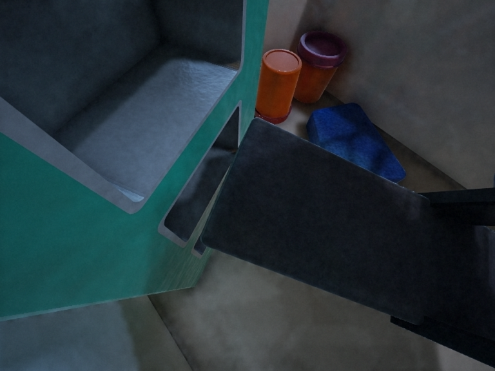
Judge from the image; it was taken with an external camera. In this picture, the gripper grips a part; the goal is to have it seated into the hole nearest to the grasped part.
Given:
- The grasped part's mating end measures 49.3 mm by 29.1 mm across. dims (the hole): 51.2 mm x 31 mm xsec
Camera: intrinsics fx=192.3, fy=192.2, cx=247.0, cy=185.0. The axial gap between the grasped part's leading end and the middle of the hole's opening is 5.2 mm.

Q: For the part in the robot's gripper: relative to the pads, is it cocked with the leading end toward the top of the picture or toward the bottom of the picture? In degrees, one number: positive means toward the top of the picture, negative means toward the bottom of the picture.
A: 1

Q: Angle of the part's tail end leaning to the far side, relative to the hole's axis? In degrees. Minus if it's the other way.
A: 15

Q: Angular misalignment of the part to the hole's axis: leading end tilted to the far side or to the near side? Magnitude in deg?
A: Near side, 15°

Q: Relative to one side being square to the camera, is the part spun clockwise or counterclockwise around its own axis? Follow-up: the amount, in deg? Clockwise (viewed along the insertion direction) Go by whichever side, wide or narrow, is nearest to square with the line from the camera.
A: Clockwise, 17°

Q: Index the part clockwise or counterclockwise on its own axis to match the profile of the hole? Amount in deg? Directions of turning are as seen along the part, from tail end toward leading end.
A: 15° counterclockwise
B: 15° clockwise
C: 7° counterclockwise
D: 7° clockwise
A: D

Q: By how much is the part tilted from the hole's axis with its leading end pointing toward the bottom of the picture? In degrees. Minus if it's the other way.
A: -1

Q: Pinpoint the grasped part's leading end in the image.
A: (223, 181)

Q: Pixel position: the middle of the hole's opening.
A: (212, 175)

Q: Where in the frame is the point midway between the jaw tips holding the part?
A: (403, 257)

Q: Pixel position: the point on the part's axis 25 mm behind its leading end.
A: (279, 205)

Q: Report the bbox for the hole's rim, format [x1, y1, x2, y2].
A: [161, 103, 239, 243]

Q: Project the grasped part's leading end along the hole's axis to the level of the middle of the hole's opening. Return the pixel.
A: (212, 176)
